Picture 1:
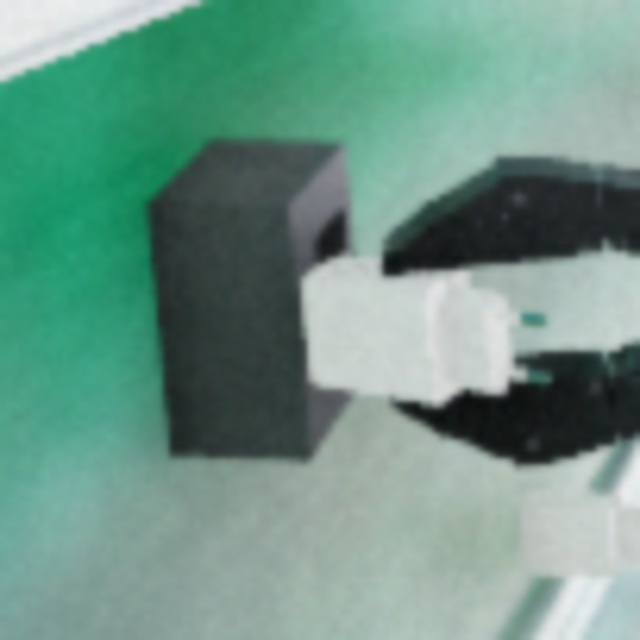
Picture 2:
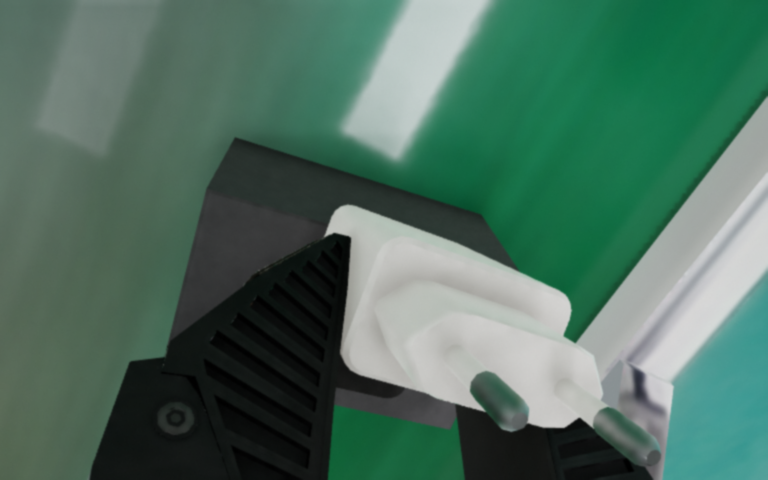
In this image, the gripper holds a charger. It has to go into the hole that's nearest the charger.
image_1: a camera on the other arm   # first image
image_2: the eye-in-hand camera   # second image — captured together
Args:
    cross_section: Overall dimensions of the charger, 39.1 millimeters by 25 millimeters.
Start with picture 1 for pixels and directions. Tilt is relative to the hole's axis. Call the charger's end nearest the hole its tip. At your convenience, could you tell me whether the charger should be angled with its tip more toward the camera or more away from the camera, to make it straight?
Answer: Toward
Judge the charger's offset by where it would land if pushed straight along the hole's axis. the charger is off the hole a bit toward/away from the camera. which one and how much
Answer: toward, 29 mm
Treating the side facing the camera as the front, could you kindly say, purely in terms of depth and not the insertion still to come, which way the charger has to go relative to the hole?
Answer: Toward the back
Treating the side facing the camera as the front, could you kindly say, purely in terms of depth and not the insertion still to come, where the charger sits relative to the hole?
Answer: In front of it
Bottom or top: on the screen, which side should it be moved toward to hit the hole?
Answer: top
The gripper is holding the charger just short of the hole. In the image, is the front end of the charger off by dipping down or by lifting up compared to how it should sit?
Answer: up
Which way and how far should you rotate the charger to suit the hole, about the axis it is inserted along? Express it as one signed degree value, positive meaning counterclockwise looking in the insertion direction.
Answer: +4°
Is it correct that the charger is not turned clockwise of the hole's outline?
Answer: No
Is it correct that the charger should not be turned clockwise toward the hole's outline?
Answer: Yes
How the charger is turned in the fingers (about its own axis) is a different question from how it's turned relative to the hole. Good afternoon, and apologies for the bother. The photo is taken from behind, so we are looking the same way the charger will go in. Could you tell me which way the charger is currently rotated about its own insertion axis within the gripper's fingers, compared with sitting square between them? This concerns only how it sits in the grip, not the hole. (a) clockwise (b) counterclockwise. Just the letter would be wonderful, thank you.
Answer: b
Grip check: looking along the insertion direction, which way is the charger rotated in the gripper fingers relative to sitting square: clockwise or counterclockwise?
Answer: Counterclockwise
